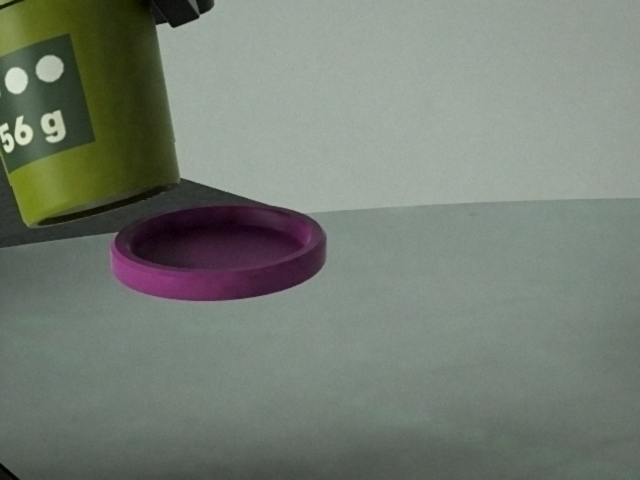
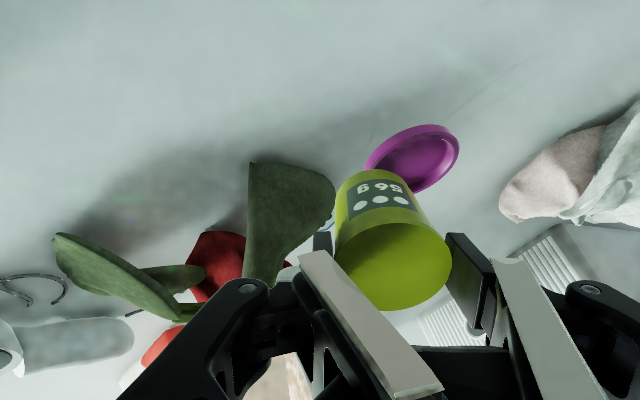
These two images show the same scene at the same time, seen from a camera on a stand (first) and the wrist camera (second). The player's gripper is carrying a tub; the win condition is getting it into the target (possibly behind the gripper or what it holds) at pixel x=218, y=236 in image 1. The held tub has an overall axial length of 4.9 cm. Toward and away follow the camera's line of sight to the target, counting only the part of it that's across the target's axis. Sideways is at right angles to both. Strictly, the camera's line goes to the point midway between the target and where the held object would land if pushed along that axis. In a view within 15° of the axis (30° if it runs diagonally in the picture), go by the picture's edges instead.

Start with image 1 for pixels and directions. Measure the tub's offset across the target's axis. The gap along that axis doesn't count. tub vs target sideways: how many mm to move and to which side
26 mm, right

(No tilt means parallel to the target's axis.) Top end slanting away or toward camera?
away

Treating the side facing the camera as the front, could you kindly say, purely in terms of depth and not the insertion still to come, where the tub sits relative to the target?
In front of it

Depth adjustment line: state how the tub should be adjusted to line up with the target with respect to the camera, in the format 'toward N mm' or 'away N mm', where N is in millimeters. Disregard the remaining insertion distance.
away 2 mm

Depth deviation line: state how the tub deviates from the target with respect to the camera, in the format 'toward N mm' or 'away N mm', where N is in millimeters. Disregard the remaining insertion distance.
toward 2 mm

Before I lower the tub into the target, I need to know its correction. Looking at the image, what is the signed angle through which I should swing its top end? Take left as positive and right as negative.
-13°

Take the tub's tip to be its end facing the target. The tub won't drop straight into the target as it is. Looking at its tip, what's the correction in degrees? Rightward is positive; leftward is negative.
-13°

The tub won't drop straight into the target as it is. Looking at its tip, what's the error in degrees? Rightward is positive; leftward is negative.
+13°
